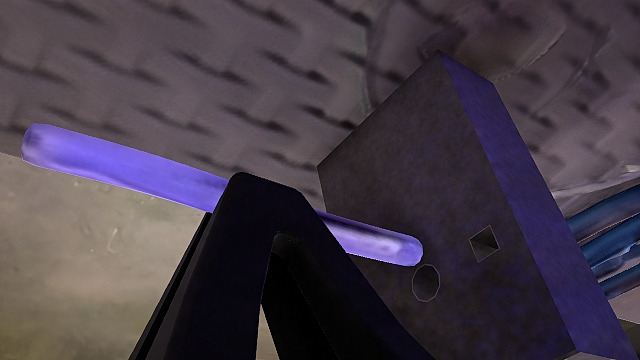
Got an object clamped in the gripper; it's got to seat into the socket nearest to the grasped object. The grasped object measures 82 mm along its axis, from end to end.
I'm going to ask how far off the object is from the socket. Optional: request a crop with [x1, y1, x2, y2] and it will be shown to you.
[270, 130, 500, 360]
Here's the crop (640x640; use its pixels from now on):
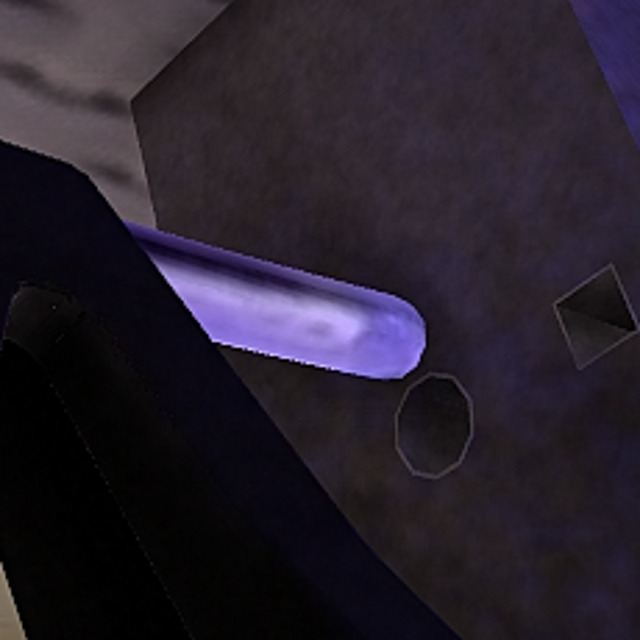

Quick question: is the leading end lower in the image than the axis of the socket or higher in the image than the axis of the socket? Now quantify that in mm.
6 mm higher

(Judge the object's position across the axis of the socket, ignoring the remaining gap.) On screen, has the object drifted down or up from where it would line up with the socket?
Up

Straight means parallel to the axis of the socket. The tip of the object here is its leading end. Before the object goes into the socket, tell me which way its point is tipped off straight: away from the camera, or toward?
Toward
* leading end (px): [406, 343]
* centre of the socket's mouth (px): [433, 425]
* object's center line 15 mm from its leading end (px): [262, 302]
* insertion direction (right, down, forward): [0.77, 0.28, 0.57]
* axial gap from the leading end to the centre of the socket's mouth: 6 mm
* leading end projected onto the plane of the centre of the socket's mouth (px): [456, 359]
